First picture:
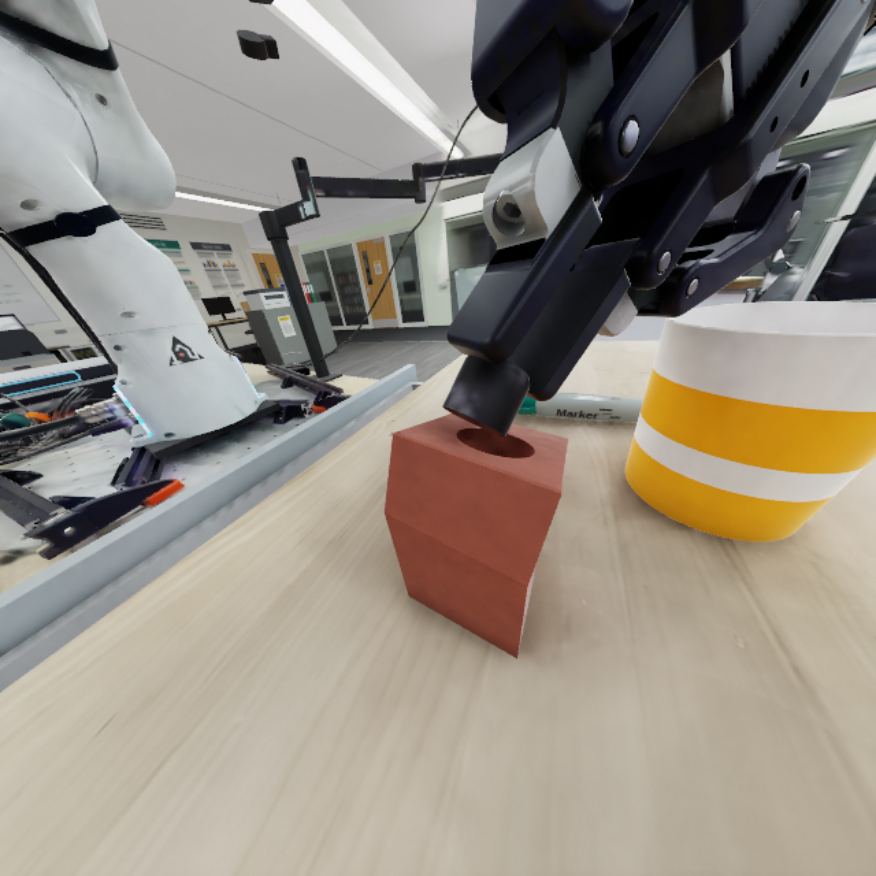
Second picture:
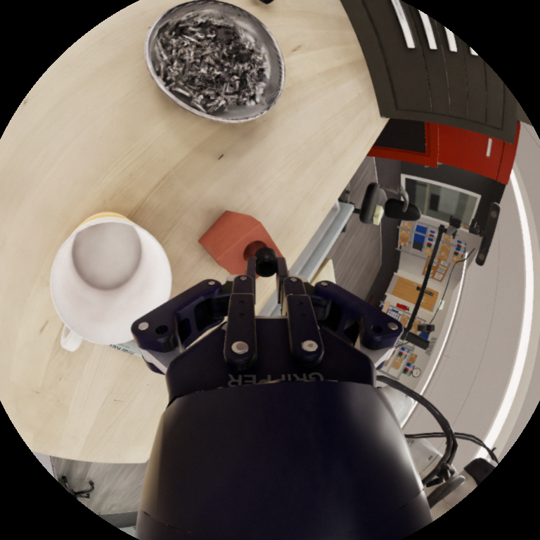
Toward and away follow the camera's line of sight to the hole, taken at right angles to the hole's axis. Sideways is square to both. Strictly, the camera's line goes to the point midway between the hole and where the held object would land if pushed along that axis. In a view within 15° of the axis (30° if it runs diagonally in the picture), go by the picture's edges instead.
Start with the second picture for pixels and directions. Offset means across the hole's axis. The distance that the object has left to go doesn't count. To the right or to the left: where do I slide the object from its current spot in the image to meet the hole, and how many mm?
To the left, 3 mm

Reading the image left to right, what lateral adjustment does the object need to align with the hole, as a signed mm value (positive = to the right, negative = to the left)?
-3 mm

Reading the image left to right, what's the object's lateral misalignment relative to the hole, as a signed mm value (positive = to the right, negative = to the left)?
+3 mm

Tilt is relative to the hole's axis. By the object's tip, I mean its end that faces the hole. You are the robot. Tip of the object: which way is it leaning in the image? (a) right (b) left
a

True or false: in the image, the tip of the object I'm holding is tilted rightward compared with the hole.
True

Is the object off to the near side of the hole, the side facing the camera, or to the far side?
far

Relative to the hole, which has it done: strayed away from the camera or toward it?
away
